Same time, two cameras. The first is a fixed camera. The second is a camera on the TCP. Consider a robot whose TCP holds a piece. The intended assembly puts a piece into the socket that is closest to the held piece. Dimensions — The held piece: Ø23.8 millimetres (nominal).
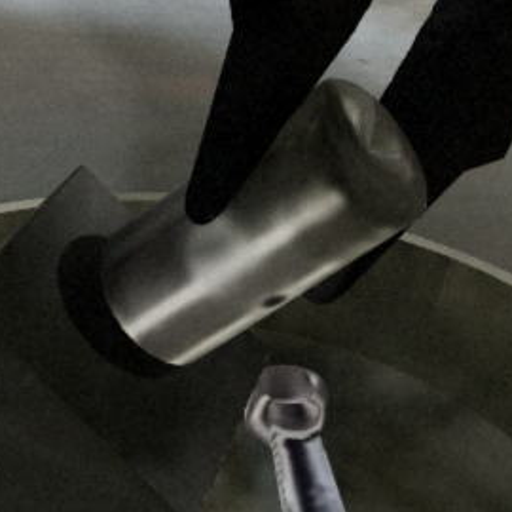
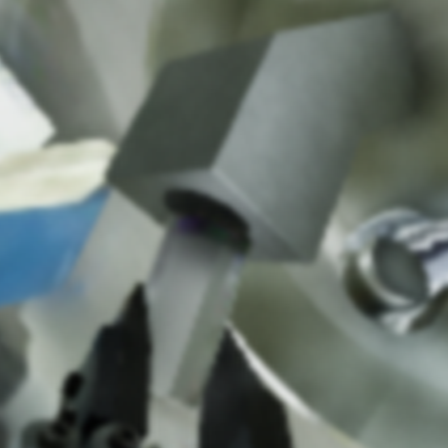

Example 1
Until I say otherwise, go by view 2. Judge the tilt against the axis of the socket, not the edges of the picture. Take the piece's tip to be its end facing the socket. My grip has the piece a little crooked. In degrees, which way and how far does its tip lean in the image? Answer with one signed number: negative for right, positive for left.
4°
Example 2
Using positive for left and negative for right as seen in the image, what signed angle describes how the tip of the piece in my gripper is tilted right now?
4°
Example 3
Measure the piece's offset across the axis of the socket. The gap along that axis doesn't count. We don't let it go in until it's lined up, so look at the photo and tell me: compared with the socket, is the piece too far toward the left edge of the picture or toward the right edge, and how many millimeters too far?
Toward the right edge, 3 mm
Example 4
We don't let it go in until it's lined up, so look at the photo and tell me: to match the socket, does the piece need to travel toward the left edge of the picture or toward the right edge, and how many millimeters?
Toward the left edge, 3 mm
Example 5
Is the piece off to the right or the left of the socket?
It's off to the right.
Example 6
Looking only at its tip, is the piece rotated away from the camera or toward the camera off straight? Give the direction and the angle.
Toward the camera, 4°
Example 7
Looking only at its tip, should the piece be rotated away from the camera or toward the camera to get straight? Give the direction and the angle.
Away from the camera, 4°
